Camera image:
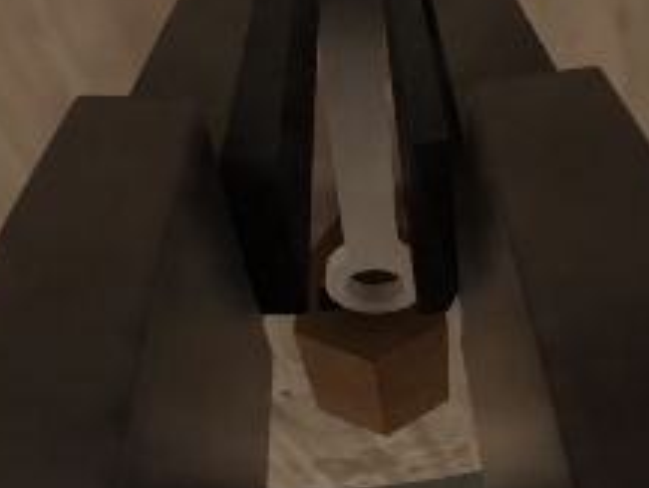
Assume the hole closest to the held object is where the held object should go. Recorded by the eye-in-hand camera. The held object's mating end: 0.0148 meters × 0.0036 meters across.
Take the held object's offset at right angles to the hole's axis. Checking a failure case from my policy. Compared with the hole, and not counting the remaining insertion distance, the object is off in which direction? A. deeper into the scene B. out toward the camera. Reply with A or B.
B

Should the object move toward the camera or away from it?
away

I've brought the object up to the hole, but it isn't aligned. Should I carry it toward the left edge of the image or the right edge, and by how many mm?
The left edge, 1.4 mm

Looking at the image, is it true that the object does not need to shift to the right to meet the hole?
Yes
